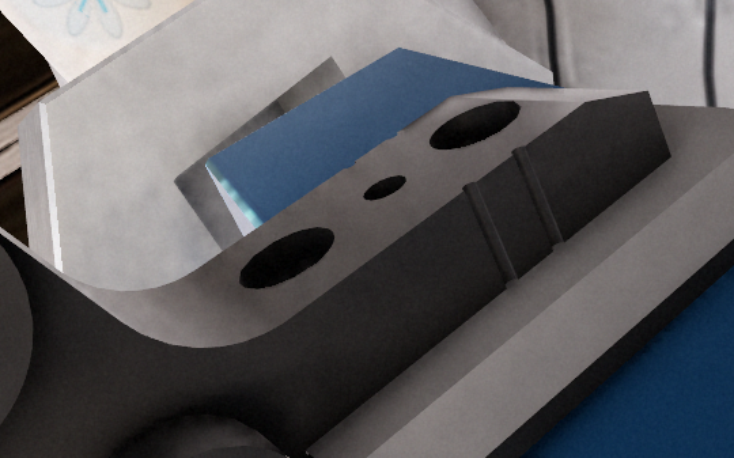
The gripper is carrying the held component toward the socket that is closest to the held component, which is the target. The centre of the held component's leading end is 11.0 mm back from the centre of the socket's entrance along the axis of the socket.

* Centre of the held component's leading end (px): (368,244)
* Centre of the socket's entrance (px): (341,244)
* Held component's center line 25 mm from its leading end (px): (426,296)
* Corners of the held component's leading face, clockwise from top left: (198,154), (395,48), (516,323), (345,425)
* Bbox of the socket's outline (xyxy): [167, 55, 492, 433]
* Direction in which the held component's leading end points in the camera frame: [-0.26, -0.23, 0.94]
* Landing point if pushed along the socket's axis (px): (341,243)
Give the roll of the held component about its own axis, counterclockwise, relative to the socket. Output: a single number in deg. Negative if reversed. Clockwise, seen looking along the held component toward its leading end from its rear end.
-5
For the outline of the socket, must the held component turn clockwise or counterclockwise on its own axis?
Counterclockwise
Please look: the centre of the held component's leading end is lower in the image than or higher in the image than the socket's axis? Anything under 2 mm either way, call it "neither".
neither
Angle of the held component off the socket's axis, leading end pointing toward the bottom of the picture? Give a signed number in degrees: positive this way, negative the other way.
-16
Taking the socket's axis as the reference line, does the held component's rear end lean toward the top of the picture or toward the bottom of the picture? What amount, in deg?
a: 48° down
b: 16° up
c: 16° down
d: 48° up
c
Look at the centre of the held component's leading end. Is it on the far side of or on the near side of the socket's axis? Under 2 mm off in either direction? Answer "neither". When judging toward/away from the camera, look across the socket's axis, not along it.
neither
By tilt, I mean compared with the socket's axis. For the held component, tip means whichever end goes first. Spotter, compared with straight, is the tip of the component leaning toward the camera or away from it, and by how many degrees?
Away from the camera, 5°
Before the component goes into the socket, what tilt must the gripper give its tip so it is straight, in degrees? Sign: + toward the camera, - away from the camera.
+5°
